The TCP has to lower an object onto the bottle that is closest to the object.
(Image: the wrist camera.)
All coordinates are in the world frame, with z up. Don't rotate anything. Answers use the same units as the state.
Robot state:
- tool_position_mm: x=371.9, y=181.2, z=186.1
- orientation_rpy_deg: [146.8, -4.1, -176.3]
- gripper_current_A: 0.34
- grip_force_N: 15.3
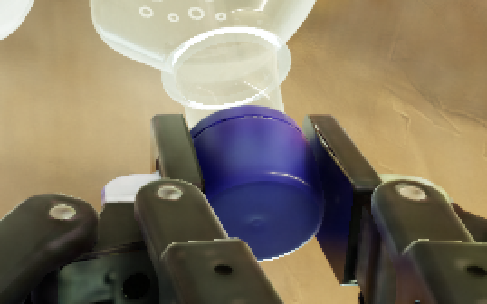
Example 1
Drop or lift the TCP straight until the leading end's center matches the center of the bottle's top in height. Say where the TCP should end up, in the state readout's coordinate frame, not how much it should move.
x=371.9, y=181.2, z=177.4

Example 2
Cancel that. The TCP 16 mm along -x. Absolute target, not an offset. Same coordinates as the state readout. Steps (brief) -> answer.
Now at x=371.9, y=181.2, z=186.1
Move by x=-16.0, y=0.0, z=0.0
x: 371.9 - 16.0 = 355.9
y: 181.2 + 0.0 = 181.2
z: 186.1 + 0.0 = 186.1
Answer: x=355.9, y=181.2, z=186.1
